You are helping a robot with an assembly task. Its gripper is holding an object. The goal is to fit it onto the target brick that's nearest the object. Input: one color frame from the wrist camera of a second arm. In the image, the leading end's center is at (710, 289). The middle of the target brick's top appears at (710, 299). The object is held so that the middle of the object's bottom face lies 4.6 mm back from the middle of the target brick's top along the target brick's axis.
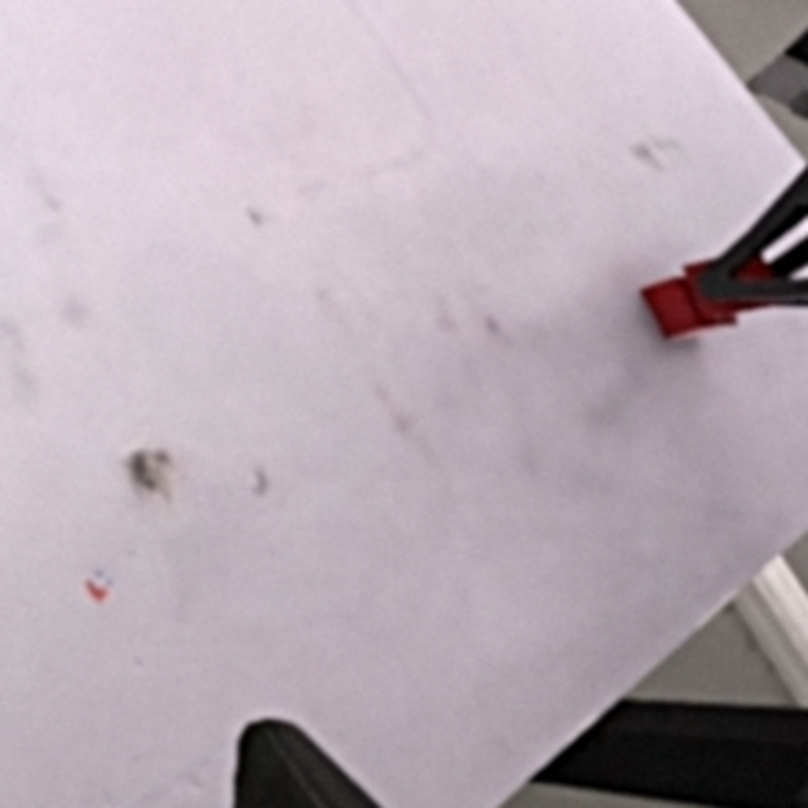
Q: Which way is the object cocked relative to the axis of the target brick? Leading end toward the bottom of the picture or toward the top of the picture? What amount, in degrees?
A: up, 6 degrees
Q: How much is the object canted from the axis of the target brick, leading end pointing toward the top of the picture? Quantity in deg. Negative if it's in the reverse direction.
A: +6
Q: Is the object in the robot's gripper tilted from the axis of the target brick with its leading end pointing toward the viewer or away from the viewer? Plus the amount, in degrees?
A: away, 2 degrees
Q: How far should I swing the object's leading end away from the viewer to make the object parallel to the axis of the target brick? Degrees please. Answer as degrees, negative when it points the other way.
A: -2
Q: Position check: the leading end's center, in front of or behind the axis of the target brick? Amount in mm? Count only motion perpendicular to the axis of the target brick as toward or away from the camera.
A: Hard to tell from this view: somewhere between 11.0 mm in front and 1.0 mm in front. I'd look again from closer, or from another side.
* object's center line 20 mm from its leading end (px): (755, 279)
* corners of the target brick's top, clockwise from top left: (681, 276), (713, 274), (740, 321), (708, 325)
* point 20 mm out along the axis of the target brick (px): (754, 285)
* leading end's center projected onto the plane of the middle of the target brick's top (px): (700, 292)
